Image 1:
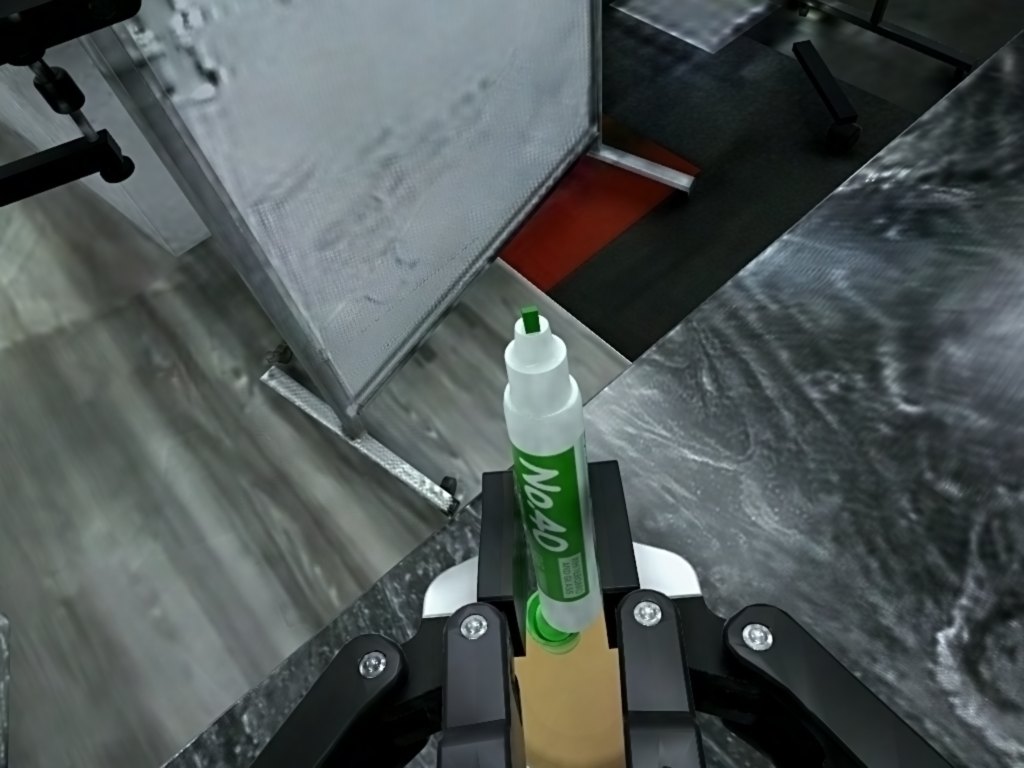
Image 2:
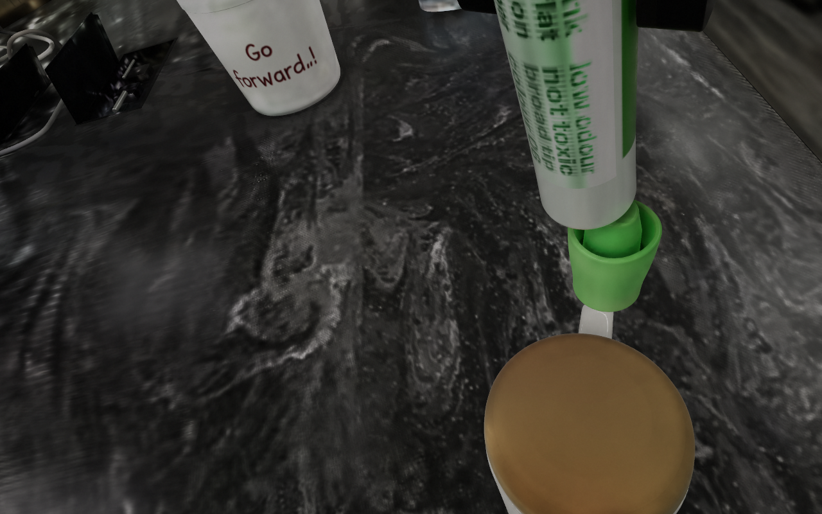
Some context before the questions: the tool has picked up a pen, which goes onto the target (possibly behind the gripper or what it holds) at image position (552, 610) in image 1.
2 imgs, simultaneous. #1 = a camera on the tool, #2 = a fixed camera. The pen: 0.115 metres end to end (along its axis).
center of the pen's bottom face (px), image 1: (571, 604)
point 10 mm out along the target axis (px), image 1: (550, 602)
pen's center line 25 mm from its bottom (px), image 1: (564, 561)
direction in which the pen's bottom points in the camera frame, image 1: [0.13, 0.70, 0.70]
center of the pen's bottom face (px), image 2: (586, 191)
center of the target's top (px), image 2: (615, 209)
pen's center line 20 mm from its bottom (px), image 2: (579, 129)
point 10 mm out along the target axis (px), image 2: (619, 173)
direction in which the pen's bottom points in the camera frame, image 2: [0.36, 0.42, 0.83]
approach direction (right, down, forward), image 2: [0.24, 0.60, 0.76]
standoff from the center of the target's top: 3 mm
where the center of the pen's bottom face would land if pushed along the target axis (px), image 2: (586, 203)
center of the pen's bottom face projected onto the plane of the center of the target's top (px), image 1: (571, 607)

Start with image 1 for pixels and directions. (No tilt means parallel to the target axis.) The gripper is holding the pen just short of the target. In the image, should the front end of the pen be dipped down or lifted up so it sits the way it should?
up

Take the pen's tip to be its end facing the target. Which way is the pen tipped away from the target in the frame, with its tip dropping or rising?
dropping

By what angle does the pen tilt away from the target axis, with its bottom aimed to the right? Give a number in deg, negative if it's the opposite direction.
1

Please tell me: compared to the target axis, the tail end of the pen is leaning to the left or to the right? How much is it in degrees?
left, 1°

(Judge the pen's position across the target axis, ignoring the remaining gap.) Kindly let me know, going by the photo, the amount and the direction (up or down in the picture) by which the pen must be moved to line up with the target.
Down, 1 mm

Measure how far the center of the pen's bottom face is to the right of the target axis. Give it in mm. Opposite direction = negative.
6

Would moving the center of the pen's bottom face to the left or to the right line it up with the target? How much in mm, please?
left, 6 mm
